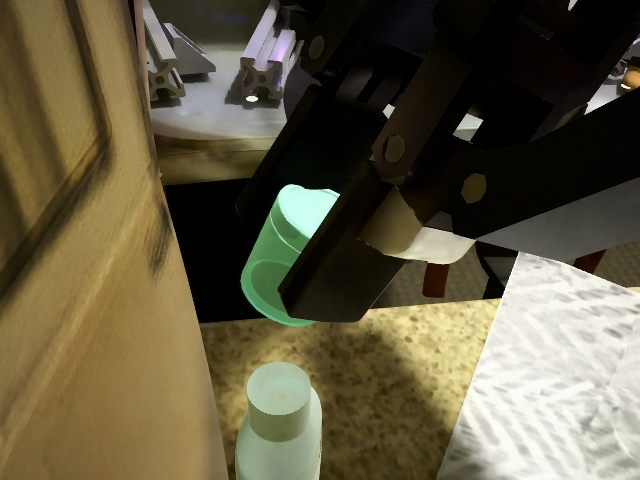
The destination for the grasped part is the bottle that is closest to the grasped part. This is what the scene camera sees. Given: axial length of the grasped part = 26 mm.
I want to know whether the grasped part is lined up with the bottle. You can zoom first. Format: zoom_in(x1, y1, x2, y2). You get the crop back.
zoom_in(90, 120, 440, 470)
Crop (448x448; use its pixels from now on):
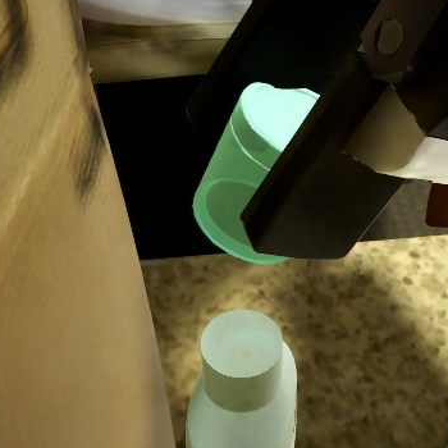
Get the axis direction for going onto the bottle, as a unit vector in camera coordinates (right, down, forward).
[-0.04, 0.75, 0.66]
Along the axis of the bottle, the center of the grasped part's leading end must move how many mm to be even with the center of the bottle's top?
32.7 mm
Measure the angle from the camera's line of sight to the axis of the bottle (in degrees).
36
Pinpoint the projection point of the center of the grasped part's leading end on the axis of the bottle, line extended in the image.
[242, 236]
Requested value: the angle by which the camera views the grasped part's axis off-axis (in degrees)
50
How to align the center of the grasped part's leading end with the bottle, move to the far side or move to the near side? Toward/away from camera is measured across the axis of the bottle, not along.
Near side
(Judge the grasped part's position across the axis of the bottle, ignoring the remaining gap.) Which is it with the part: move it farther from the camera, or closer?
Move it closer to the camera, 4.3 mm.
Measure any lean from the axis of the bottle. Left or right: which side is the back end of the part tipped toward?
Right
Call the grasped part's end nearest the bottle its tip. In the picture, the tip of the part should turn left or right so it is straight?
right
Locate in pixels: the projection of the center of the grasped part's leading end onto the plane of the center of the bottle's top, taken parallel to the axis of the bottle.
[246, 325]
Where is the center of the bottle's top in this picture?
[242, 342]
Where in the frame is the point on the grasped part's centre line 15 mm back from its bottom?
[278, 163]
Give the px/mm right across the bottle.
4.7
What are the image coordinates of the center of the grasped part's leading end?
[248, 220]
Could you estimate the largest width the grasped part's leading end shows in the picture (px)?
117
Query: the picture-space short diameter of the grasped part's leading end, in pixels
75
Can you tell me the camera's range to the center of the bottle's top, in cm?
18.3 cm
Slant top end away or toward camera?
toward
